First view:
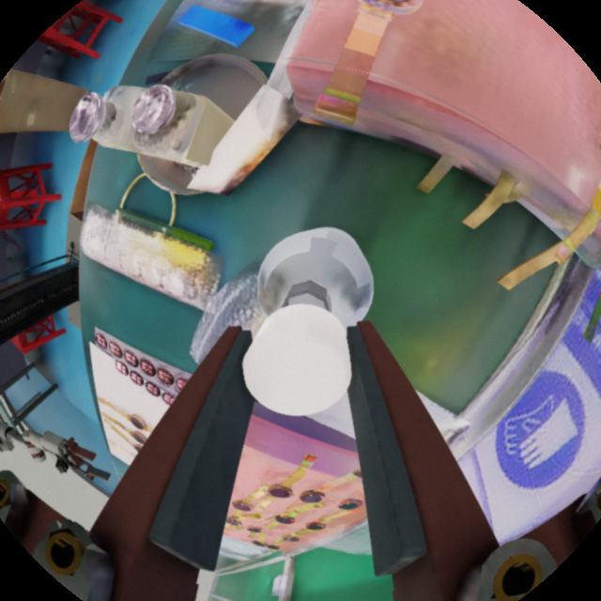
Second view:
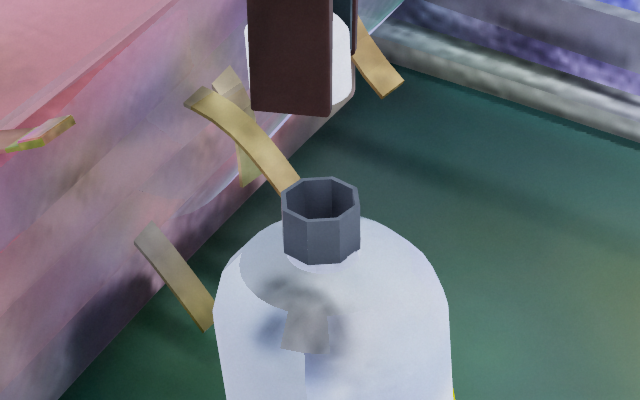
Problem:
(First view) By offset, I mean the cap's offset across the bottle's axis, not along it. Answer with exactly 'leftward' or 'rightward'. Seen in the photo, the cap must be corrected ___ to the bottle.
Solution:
leftward
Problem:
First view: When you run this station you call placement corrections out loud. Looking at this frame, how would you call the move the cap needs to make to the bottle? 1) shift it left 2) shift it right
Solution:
1
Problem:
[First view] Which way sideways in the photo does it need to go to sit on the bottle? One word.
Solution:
left
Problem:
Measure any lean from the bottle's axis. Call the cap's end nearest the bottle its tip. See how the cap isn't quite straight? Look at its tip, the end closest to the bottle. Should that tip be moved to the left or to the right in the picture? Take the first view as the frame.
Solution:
Right
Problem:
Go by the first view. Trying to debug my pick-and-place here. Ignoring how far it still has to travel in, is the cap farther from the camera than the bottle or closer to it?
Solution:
Closer
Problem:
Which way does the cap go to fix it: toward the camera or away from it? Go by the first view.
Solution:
Away from the camera, 5.6 mm.
